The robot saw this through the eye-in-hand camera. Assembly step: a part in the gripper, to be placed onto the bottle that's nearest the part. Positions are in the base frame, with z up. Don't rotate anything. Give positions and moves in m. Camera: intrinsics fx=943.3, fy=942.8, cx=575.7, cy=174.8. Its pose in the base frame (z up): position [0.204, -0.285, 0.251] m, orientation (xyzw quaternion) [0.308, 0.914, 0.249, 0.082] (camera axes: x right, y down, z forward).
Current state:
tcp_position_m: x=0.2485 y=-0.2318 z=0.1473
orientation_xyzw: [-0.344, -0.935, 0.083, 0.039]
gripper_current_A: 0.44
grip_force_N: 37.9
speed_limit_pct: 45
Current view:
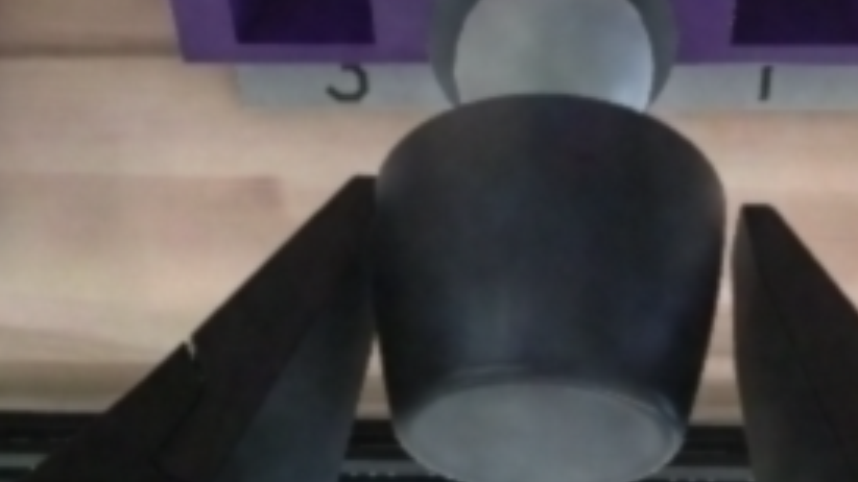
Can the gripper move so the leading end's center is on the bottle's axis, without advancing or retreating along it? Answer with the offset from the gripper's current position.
x=0.0000 y=-0.0003 z=0.0000
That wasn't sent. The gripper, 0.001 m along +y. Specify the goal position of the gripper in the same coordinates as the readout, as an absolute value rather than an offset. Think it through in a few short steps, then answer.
Now at x=0.2485 y=-0.2318 z=0.1473
Move by x=0.0000 y=0.0010 z=0.0000
x: 0.2485 + 0.0000 = 0.2485
y: -0.2318 + 0.0010 = -0.2308
z: 0.1473 + 0.0000 = 0.1473
So: x=0.2485 y=-0.2308 z=0.1473
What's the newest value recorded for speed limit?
45%
